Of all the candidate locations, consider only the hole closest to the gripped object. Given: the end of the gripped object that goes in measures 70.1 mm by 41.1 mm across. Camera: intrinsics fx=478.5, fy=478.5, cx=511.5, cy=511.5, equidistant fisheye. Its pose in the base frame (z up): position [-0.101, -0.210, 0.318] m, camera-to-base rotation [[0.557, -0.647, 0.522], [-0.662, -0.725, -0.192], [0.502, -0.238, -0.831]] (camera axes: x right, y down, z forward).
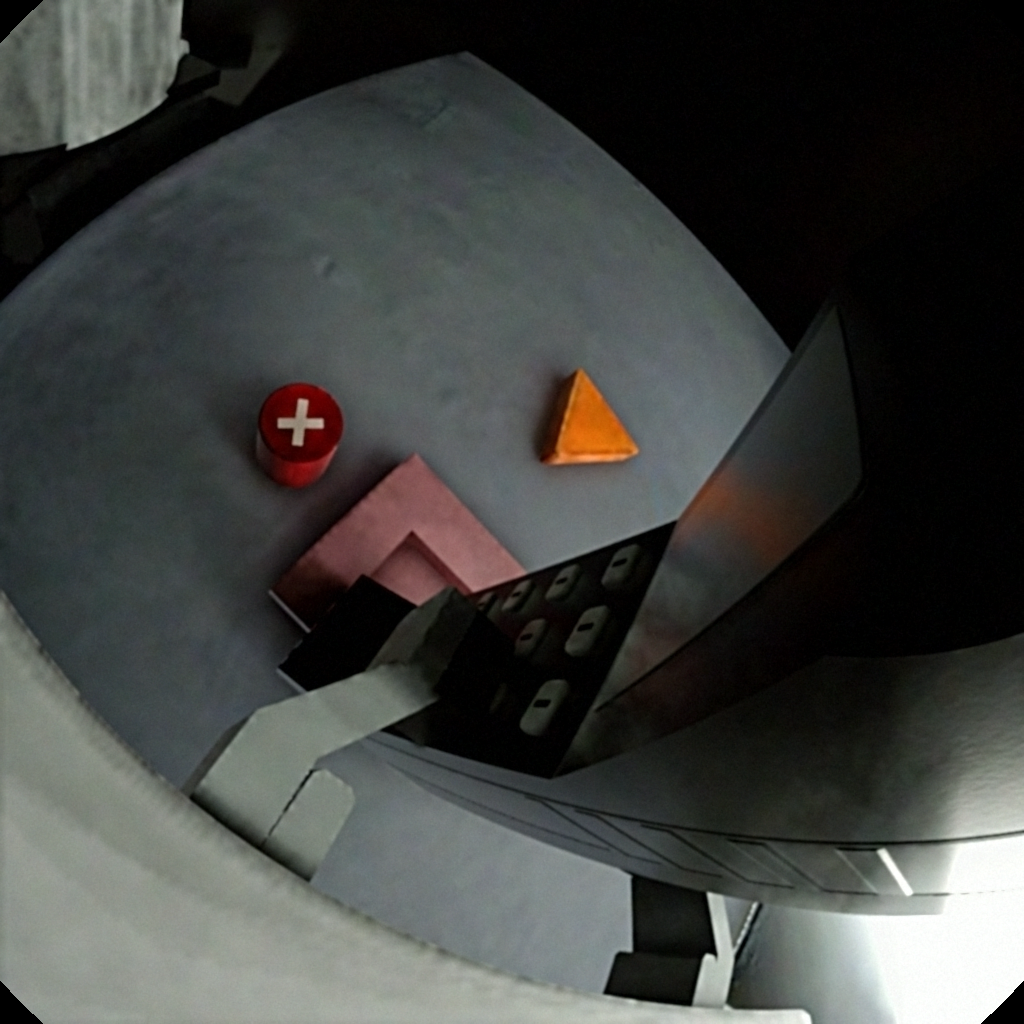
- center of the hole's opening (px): x=442, y=634
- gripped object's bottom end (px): x=387, y=692
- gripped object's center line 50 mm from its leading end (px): x=447, y=697
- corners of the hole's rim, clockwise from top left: x=412, y=529, x=534, y=652, x=475, y=734, x=335, y=609
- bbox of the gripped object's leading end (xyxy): [275, 584, 486, 792]
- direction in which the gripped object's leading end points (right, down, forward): [-0.54, 0.31, 0.78]
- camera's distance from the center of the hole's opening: 18.4 cm
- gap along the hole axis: 0.0034 m
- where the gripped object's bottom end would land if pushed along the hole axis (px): x=385, y=691
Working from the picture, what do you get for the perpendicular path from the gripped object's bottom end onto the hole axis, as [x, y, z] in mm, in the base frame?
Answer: [30.9, -3.0, 0.0]
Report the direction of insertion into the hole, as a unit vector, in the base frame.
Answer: [0.00, 0.00, -1.00]
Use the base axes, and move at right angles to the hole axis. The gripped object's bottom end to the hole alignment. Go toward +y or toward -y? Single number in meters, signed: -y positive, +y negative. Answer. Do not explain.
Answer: 0.0030
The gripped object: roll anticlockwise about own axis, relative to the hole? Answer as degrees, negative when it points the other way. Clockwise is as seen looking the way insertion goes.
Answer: 1
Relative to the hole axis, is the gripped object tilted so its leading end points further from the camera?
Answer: no
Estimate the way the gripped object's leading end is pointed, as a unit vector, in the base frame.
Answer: [-0.09, -0.02, -1.00]
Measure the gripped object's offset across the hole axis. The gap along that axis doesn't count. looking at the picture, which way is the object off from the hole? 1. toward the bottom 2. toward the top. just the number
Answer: 1
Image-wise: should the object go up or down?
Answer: Up
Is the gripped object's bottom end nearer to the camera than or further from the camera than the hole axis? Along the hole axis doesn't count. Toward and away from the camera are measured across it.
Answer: nearer
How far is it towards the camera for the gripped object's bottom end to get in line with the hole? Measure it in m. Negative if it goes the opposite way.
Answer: -0.0193
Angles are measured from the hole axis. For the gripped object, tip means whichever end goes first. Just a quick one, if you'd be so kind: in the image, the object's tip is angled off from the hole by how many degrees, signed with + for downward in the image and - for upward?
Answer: +5°
